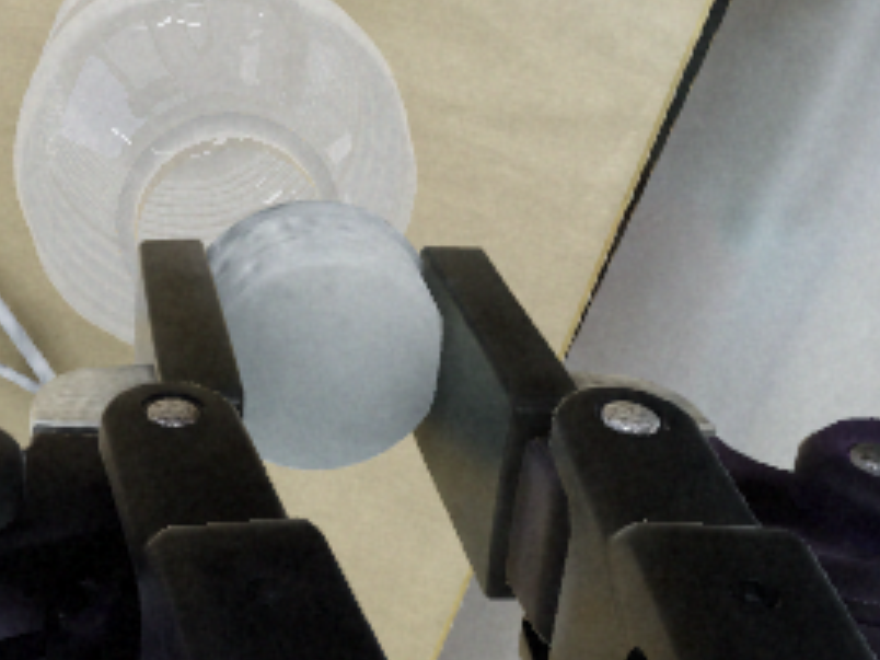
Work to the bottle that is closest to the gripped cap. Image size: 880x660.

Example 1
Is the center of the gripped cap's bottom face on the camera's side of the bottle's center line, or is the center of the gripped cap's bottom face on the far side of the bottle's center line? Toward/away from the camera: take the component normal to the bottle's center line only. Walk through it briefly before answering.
Leading end at (305, 316), bottle at (229, 230)
Gap along the axis ≈ 31.4 mm
Pushed straight on, it lands at (277, 244)
Its miss has a component of 28.5 px away from the camera
Scale that way ≈ 7.23 px/mm
Offset = 28.5 / 7.23 = 3.9 mm
Answer: Far side

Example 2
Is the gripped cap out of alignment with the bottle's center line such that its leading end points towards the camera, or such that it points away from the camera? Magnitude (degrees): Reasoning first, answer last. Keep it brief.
Leading end at (305, 316)
10 mm back along its center line: (321, 357)
If it were straight, that would be at (316, 344)
The difference has a component of 14.7 px away from the camera
At about 8.89 px/mm, that's 14.7 / 8.89 = 1.7 mm
Its back end leans asin(1.7 / 10) = 10° that way, so its leading end points towards the camera
Answer: 10° towards

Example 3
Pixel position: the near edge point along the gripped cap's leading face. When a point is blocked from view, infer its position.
(269, 205)
